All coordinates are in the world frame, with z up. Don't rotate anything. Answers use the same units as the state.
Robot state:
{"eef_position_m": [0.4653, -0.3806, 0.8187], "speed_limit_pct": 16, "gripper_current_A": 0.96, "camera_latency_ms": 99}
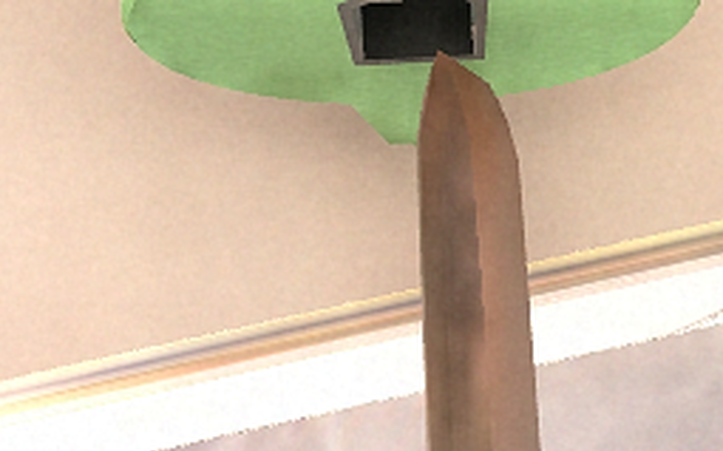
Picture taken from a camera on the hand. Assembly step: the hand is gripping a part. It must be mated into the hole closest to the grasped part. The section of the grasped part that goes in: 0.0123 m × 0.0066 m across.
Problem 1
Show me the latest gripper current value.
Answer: 0.96 A
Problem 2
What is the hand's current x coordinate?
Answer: 0.4653 m
